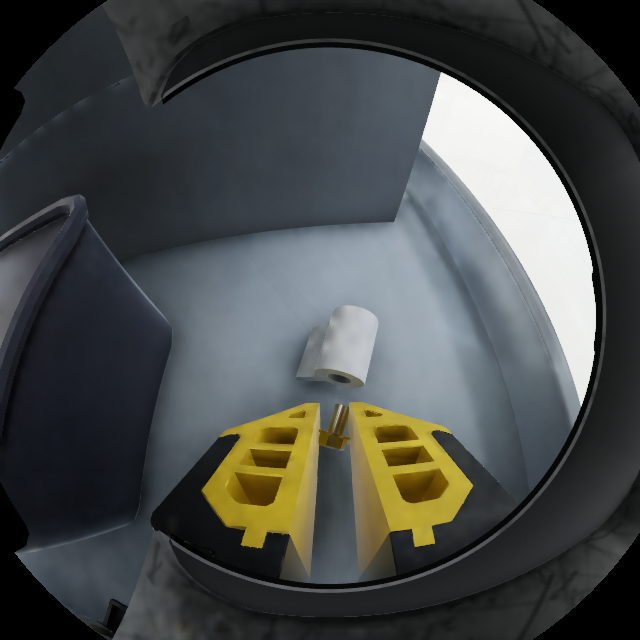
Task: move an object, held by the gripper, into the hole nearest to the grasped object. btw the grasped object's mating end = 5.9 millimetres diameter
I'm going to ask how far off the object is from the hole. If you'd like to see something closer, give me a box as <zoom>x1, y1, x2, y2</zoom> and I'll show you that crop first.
<zoom>300, 360, 410, 470</zoom>
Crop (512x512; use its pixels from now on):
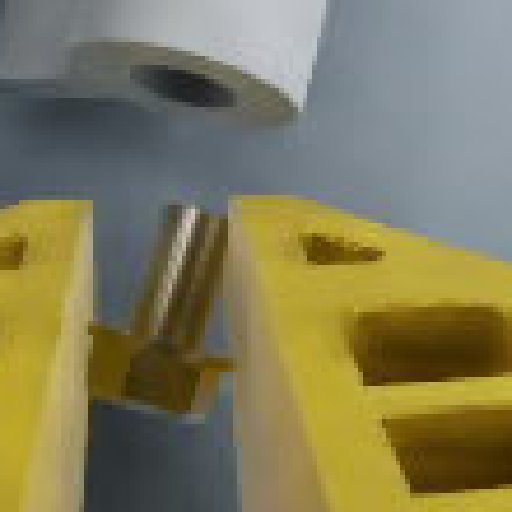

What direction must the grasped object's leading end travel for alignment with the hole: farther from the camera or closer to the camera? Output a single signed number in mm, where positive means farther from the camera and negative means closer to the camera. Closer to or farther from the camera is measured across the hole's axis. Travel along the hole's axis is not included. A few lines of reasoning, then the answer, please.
Leading end at (199, 213), hole at (182, 87)
Gap along the axis ≈ 9.6 mm
Pushed straight in, it lands at (229, 105)
Its miss has a component of 5.6 px farther from the camera
Scale that way ≈ 3.28 px/mm
Offset = 5.6 / 3.28 = 1.7 mm
Final answer: -1.7

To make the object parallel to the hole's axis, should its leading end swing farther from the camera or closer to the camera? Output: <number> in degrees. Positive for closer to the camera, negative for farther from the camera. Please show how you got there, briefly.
If it were straight, the object would be seen about 79° from end-on
It's seen about 85° from end-on
Its rear end leans 85 - 79 = 6° farther from the camera, so its leading end points closer to the camera
Final answer: -6

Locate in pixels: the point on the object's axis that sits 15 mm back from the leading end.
(149, 388)

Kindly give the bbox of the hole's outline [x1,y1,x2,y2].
[127, 65, 237, 108]

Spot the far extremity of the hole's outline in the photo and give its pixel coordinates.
(179, 102)

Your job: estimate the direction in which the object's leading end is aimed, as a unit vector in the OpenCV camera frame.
[0.28, -0.88, 0.37]

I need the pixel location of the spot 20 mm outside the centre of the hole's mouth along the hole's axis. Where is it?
(114, 318)

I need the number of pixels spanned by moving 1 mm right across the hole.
12.1

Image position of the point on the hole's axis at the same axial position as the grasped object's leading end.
(151, 196)

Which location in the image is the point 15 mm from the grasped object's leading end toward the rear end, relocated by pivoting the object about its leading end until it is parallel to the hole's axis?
(149, 388)
